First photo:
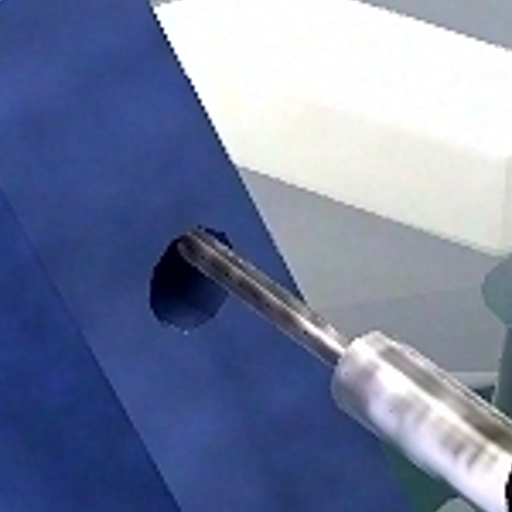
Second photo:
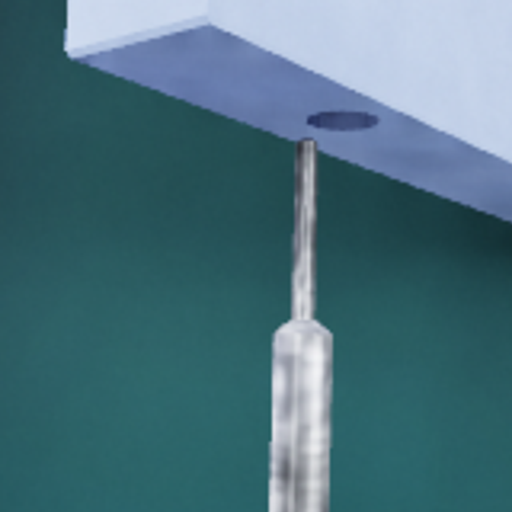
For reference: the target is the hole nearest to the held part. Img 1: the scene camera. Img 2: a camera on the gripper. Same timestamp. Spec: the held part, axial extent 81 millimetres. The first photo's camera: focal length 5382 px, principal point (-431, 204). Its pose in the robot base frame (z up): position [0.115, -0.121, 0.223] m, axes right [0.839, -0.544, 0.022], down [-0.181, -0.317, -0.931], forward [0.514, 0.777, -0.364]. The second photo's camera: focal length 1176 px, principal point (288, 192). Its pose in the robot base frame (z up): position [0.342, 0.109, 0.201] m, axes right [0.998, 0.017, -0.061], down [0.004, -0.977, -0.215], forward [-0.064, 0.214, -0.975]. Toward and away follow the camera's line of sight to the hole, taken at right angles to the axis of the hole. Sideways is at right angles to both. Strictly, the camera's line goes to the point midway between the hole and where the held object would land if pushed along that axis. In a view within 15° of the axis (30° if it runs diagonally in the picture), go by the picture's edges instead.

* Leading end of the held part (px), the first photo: (187, 239)
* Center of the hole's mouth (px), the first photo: (193, 279)
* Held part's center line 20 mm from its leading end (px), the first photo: (374, 377)
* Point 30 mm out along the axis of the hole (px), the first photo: (487, 432)
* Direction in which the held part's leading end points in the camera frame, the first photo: [-0.52, -0.44, 0.73]
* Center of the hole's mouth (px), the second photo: (343, 121)
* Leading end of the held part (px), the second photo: (307, 139)
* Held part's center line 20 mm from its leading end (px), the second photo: (302, 342)
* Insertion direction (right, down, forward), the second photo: [0.02, -0.98, 0.21]
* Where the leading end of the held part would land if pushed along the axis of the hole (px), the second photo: (307, 108)
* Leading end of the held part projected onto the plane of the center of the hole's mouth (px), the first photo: (158, 224)

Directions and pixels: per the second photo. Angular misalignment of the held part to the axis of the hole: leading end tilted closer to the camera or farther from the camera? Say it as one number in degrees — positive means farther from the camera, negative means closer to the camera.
-8

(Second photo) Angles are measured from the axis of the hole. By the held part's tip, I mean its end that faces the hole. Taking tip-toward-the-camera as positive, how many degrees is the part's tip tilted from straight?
8 degrees

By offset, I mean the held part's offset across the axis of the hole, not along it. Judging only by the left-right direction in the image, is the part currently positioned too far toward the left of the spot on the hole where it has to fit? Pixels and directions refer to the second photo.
Yes

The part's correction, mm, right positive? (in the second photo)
3.6 mm

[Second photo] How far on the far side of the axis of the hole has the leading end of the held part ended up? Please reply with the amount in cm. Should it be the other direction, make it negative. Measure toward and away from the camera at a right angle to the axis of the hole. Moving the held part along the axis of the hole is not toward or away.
-0.46

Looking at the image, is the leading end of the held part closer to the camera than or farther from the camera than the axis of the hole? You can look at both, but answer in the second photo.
Closer
